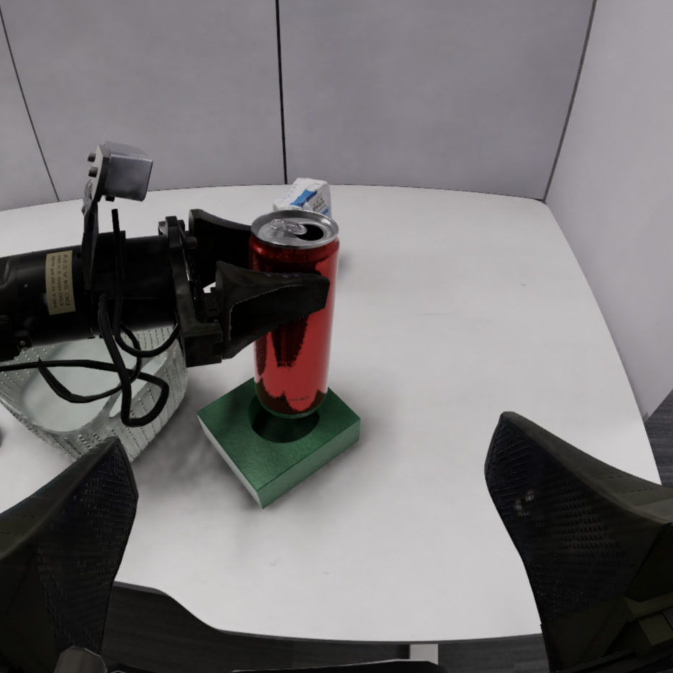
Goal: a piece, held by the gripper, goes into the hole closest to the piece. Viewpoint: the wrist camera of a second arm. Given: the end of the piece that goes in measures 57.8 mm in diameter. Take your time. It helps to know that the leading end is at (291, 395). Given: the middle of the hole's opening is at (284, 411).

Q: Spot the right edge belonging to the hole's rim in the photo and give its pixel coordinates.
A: (320, 405)

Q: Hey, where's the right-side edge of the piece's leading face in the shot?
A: (323, 392)

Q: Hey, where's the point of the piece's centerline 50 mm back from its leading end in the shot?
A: (291, 347)

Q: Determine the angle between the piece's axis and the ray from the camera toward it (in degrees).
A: 44.9 degrees

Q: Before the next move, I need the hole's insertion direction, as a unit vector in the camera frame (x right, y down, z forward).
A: [0.02, 0.61, 0.79]

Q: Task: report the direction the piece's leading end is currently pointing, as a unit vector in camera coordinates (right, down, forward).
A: [-0.06, 0.73, 0.68]

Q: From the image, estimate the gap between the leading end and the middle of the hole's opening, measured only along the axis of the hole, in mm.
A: 6 mm

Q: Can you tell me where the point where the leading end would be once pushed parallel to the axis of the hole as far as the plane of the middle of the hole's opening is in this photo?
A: (291, 399)

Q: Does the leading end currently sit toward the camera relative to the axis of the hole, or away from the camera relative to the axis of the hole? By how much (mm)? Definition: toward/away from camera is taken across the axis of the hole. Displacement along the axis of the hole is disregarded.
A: away, 11 mm

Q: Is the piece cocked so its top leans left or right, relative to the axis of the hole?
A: right

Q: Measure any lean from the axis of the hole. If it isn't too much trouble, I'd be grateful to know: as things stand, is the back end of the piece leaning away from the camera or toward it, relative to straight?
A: Away
